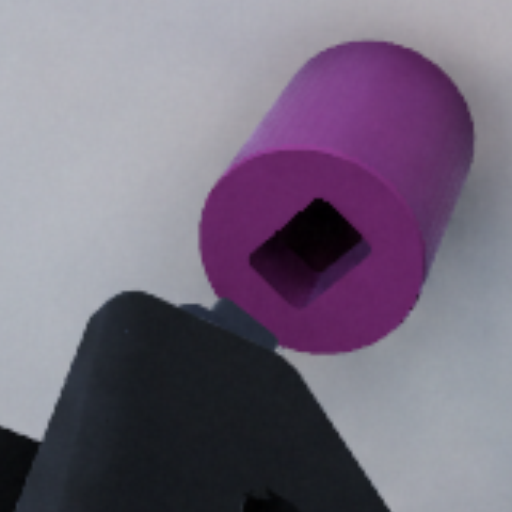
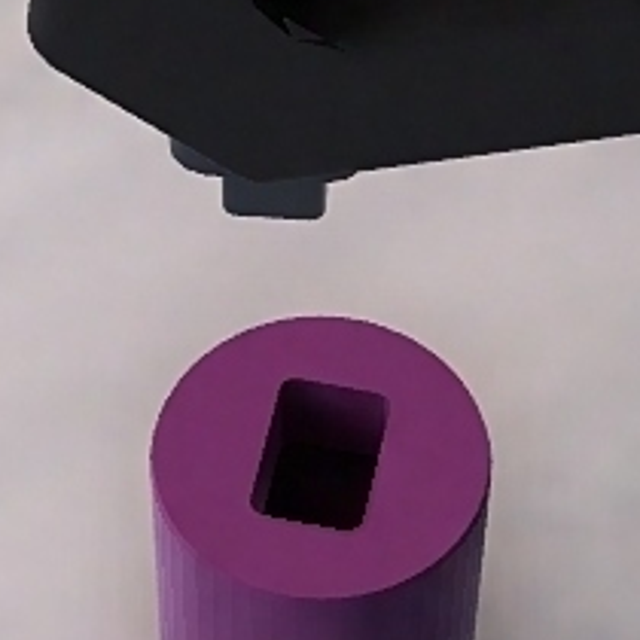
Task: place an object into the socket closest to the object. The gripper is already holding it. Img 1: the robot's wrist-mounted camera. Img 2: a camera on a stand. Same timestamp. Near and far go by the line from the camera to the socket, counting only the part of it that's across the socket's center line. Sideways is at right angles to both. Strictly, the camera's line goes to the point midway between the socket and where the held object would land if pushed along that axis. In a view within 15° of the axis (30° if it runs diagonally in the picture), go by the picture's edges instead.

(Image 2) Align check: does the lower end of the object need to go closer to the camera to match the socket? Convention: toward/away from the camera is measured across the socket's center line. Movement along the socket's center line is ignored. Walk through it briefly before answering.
Image 2: leading end at x=279, y=154, socket at x=320, y=453
Image 1: leading end at x=219, y=354, socket at x=308, y=255
Let g be the gap along the axis, d the offset away from image 2's camera, and s the offset to the right in image 2
s ≈ -2.5 mm
In image 2 it looks 15.8 mm out along the axis: 0.54 g + 0.84 d + 0.01 s = 15.8
In image 1 it looks 9.4 mm out along the axis: 0.52 g - 0.85 d + 0.1 s = 9.4
Solving: g = 24.1 mm, d = 3.4 mm
Answer: Yes
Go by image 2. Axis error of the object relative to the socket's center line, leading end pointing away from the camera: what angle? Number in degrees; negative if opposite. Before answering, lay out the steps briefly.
If it were straight, the object would be seen about 38° from end-on
It's seen about 39° from end-on
Its rear end leans 39 - 38 = 1° farther from the camera, so its leading end points closer to the camera
Answer: -1
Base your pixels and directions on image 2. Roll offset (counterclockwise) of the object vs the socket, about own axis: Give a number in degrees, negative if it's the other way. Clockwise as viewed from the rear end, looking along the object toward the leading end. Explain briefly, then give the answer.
Across its leading end, its midline runs from x=228, y=151 to x=331, y=157
Matched to the socket, that would run from x=229, y=146 to x=330, y=162
So it's rolled about 7° counterclockwise
Answer: 7
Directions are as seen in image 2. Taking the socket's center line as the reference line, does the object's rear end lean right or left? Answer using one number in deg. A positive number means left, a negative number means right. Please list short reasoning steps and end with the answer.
Leading end at x=279, y=154
10 mm back along its center line: x=278, y=29
If it were straight, that would be at x=280, y=31
The difference has a component of 1.8 px left
At about 19.76 px/mm, that's 1.8 / 19.76 = 0.1 mm
Its rear end leans asin(0.1 / 10) = 1° that way, so its leading end points right
Answer: 1
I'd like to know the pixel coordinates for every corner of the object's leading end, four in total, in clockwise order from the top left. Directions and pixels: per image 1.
x=222, y=293, x=283, y=341, x=215, y=413, x=157, y=366
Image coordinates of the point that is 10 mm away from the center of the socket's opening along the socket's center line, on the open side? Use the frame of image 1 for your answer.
x=277, y=311
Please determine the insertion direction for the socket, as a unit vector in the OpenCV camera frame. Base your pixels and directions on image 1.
[0.33, -0.32, 0.89]
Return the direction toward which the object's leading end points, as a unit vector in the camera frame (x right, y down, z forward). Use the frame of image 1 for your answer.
[0.33, -0.30, 0.89]
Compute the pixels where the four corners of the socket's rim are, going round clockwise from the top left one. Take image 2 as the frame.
x=282, y=375, x=393, y=395, x=360, y=533, x=246, y=512
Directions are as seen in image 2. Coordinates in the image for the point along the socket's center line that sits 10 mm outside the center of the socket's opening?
x=323, y=357
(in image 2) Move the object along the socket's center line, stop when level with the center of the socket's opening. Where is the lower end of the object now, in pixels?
x=279, y=405
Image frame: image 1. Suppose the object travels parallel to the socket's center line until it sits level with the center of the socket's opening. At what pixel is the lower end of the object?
x=305, y=211
